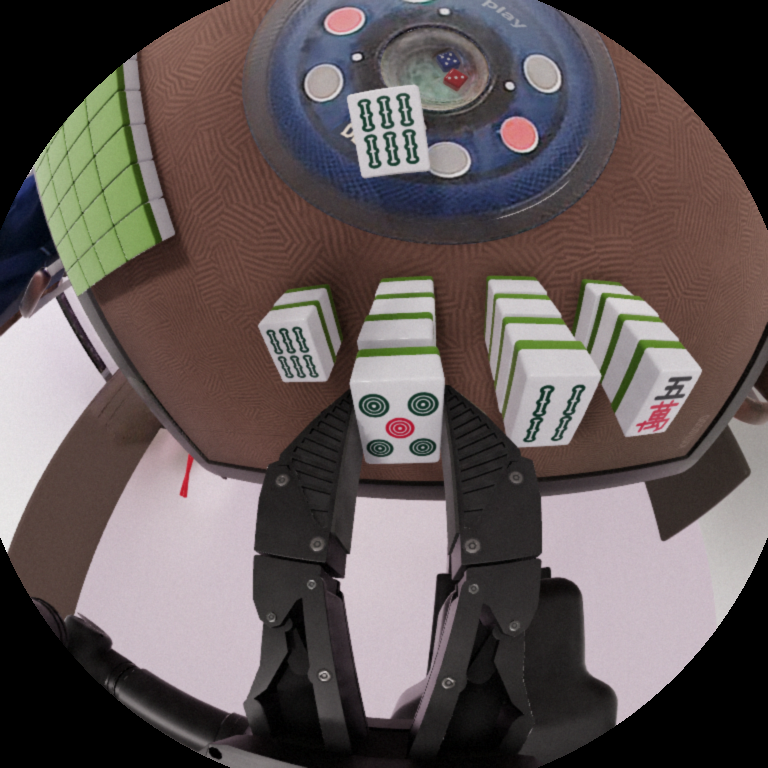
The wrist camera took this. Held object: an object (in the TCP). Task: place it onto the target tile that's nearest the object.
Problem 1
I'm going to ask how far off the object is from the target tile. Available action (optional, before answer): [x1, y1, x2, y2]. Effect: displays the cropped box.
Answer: [310, 310, 480, 480]
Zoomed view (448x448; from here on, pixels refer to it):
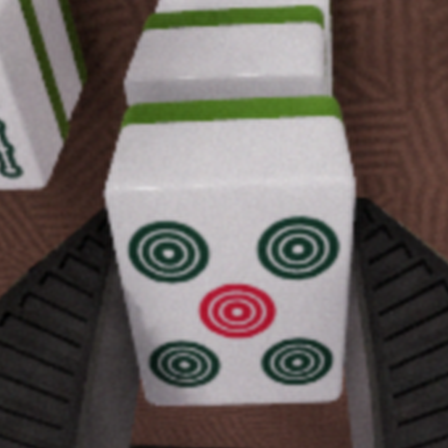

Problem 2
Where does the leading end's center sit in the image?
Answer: (238, 215)

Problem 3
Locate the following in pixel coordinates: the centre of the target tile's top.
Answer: (234, 182)

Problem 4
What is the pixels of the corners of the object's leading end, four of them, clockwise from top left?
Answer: (123, 100), (339, 91), (332, 308), (157, 313)

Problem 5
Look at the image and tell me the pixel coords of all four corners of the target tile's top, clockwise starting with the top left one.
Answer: (119, 78), (324, 71), (329, 268), (164, 267)

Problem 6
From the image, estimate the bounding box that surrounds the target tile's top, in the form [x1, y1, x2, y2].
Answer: [119, 71, 329, 268]

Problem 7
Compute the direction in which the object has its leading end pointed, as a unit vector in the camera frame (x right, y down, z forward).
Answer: [0.06, -0.59, 0.81]

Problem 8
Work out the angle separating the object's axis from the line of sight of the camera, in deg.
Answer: 38

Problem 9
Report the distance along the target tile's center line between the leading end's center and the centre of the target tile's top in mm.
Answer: 9.0 mm

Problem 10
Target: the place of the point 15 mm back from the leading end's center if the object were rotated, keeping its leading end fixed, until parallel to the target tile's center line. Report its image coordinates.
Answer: (230, 276)

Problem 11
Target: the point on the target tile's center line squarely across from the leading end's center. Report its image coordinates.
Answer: (229, 215)

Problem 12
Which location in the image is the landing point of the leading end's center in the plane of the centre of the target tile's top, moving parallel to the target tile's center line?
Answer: (243, 182)

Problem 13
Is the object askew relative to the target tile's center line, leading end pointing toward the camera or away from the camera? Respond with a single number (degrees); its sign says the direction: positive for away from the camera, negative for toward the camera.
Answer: 7

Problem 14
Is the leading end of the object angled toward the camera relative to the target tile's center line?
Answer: No

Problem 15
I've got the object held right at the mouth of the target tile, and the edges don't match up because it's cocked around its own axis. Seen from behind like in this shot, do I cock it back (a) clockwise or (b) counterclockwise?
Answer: b

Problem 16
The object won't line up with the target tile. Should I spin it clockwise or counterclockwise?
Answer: Spin it 2° counterclockwise.

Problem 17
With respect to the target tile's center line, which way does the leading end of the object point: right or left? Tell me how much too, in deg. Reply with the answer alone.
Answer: 4° left

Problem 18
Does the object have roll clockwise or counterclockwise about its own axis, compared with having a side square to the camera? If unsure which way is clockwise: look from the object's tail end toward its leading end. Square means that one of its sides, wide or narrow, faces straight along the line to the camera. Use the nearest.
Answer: Counterclockwise

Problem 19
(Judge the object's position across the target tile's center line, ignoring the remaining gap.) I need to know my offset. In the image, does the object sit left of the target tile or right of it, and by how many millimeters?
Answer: Right of it, 1.7 mm

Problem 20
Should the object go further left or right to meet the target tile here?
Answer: left
